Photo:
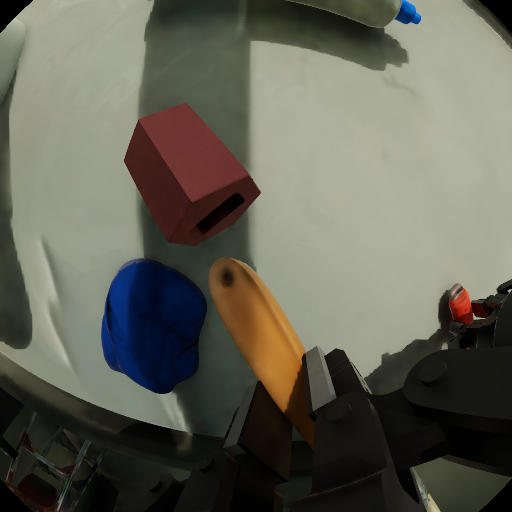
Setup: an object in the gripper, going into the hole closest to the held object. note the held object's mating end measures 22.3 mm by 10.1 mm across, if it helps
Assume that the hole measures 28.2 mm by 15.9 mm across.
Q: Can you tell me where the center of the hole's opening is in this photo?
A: [217, 215]
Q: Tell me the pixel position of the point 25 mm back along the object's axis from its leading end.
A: [247, 309]
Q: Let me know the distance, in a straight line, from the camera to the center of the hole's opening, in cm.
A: 10.9 cm
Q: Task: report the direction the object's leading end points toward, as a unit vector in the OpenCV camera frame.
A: [-0.50, -0.74, 0.44]
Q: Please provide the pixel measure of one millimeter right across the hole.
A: 2.2
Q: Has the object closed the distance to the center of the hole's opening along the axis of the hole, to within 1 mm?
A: No
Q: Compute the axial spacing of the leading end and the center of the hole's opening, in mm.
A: 18.4
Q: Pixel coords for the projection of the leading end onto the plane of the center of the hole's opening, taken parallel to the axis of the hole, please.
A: [198, 230]
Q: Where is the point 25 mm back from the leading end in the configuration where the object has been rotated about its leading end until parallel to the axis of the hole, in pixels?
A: [252, 308]
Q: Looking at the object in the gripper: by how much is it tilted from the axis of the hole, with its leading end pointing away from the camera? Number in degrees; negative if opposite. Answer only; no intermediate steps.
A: +18
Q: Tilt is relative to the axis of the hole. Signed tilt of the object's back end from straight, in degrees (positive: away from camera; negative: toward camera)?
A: -18°
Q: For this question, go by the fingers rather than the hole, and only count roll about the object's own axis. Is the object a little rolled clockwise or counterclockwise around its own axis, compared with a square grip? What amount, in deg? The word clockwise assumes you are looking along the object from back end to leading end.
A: 7° counterclockwise
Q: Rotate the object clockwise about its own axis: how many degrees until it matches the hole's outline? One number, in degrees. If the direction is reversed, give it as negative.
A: +6
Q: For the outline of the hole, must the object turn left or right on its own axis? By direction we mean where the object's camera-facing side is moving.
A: Right
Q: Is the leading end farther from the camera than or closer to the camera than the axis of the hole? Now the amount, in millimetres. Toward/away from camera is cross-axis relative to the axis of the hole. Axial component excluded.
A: 1.4 mm farther
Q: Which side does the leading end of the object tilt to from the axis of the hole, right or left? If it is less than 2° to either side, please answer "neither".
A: Right
